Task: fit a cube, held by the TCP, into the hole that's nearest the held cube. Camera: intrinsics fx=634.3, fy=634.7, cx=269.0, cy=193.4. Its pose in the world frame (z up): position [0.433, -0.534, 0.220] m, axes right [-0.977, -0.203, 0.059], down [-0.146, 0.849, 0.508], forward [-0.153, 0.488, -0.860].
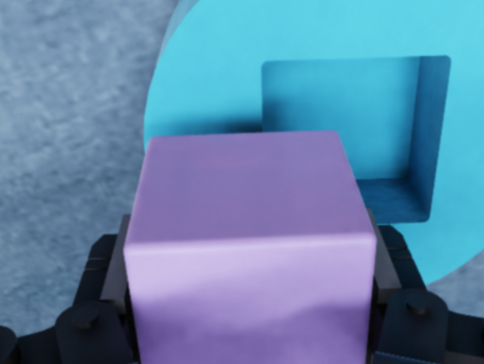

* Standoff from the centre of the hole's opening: 21.9 mm

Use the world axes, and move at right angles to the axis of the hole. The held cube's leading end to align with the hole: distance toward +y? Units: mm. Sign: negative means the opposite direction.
-15.7
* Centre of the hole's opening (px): [351, 148]

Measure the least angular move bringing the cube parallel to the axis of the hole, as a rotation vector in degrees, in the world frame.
[0, 0, 0]
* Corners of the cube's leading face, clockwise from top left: [148, 134], [338, 127], [330, 282], [166, 290]
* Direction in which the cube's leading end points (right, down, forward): [-0.06, -0.51, 0.86]
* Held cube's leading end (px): [246, 214]

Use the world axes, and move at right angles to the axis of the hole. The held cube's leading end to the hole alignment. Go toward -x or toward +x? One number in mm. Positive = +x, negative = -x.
-30.7

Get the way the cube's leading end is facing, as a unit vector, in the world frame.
[0.01, 0.00, -1.00]

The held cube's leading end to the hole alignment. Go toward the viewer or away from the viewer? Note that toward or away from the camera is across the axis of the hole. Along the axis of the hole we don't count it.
Toward

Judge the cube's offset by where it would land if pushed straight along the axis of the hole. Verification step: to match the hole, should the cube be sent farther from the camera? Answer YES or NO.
NO
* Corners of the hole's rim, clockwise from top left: [261, 60], [452, 55], [429, 222], [264, 229]
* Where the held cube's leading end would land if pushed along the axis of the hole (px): [244, 176]
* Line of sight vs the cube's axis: 33°
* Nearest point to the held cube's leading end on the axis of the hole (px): [365, 183]

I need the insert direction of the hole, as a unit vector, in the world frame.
[0.00, 0.00, -1.00]
